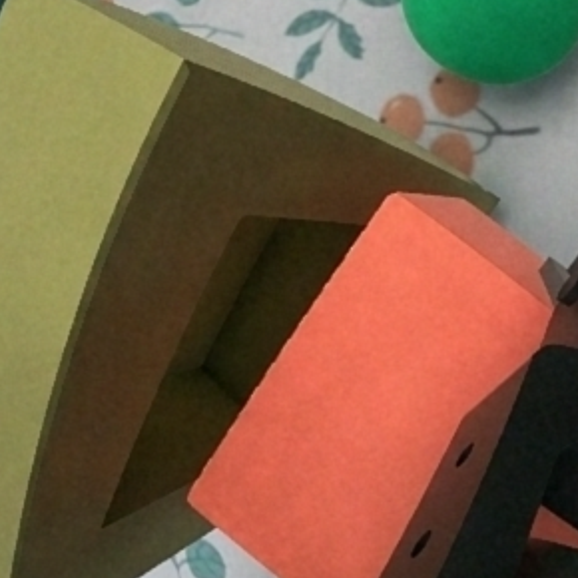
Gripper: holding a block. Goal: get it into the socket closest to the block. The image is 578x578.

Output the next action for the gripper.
Swing the block's back end 8° towards the camera, pivoting on its leading end. Shift the block 17 mm down in the image and 2 mm towards the camera. Then slide it straight in.

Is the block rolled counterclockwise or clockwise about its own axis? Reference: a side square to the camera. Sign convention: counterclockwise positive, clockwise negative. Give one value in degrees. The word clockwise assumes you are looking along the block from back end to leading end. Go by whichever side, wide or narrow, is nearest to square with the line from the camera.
23
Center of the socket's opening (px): (264, 366)
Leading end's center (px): (339, 327)
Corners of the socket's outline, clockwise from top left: (242, 214), (409, 229), (276, 437), (100, 529)
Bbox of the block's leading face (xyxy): [182, 187, 460, 500]
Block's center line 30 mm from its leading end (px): (447, 415)
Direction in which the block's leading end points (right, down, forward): [-0.77, -0.63, 0.10]
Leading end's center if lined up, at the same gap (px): (285, 385)
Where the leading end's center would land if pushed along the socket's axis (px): (317, 309)
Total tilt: 8°
